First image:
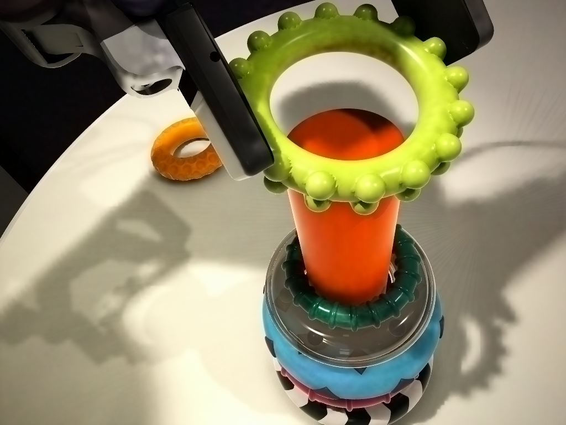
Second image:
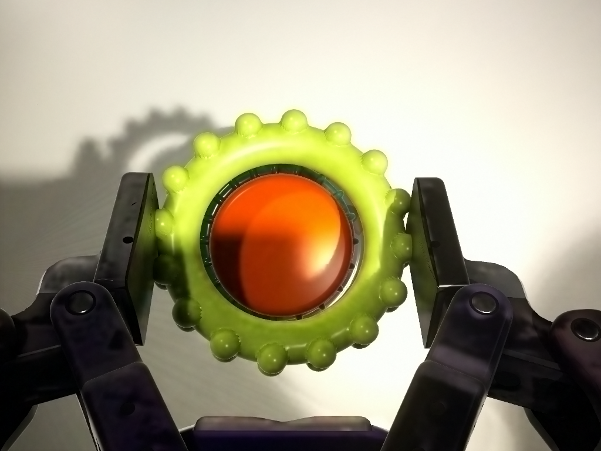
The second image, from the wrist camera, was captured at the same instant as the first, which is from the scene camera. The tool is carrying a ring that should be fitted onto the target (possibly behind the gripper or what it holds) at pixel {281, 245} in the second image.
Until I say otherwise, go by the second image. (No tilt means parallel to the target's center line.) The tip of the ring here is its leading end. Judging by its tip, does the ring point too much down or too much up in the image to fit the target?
down

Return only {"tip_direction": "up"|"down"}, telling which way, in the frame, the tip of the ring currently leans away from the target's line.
{"tip_direction": "down"}

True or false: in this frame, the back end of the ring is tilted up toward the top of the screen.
True
